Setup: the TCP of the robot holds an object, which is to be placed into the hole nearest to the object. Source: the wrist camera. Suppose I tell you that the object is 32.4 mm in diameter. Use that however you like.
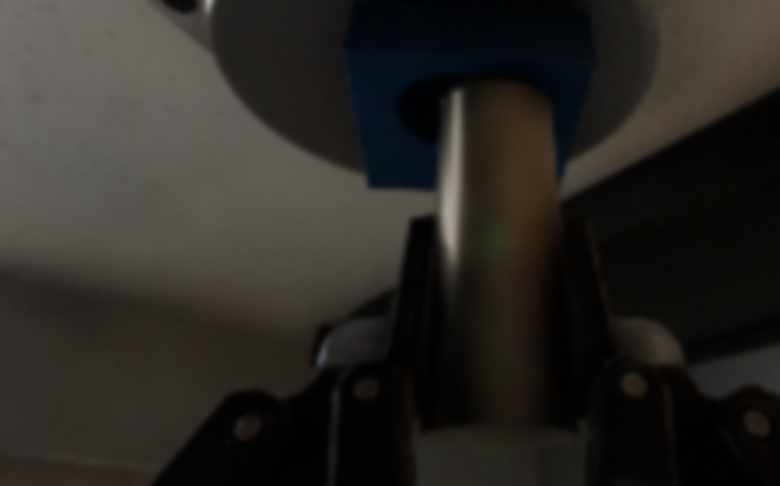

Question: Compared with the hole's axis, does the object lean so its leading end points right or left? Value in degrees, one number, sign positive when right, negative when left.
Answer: -1
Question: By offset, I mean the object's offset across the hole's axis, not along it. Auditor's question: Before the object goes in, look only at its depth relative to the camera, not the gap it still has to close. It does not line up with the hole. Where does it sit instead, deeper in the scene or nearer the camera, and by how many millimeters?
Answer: Nearer the camera, 4 mm
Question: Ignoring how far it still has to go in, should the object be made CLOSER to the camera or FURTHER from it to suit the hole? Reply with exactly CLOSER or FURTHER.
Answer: FURTHER
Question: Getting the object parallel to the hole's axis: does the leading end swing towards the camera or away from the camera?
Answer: away
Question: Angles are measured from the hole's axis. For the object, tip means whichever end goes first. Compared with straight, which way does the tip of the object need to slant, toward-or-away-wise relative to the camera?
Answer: Away from the camera
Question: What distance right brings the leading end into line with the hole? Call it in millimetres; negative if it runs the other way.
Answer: -12
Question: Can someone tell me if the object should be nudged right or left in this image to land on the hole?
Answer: It should be nudged left.
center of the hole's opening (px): (454, 113)
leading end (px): (496, 109)
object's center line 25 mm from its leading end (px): (496, 185)
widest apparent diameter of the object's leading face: 111 px
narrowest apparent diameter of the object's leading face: 67 px
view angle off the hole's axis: 52 deg
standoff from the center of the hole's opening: 2 mm
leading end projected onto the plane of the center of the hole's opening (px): (496, 105)
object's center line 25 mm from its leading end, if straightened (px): (495, 184)
